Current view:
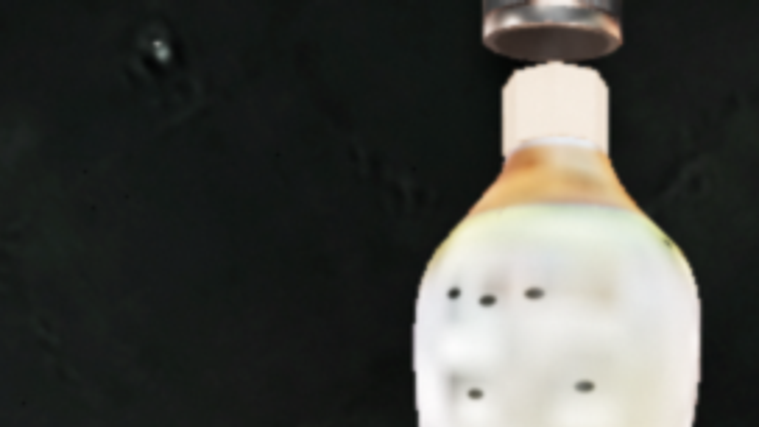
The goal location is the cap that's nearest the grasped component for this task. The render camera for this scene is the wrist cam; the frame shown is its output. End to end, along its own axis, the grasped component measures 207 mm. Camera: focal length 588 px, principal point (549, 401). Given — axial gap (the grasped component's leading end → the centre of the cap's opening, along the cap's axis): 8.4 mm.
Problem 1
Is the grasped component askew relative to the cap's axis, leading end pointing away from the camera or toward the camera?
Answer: Away

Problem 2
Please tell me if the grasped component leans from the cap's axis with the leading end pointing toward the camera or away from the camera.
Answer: Away

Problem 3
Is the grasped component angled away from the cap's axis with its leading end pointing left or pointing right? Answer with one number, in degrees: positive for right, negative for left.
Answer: -1

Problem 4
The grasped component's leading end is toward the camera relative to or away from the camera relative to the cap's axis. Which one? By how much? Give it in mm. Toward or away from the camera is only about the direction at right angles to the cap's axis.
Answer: Can't tell exactly from this view: probably between 2.0 mm away and 12.0 mm away. A closer look or another angle would help.

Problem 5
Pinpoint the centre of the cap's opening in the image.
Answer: (552, 43)

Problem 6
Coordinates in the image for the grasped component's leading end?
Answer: (555, 89)

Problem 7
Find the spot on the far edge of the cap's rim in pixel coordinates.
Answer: (552, 58)

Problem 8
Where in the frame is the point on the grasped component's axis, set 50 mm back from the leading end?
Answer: (556, 299)

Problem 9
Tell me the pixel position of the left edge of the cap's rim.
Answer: (493, 42)

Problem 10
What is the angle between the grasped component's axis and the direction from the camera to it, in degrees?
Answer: 65°

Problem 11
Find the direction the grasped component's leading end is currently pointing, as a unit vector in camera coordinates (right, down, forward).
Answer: [0.00, -1.00, -0.06]

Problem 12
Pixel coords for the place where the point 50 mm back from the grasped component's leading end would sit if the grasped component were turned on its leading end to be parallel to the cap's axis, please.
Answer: (551, 298)

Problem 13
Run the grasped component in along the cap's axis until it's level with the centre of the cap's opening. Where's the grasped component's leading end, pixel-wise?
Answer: (556, 49)
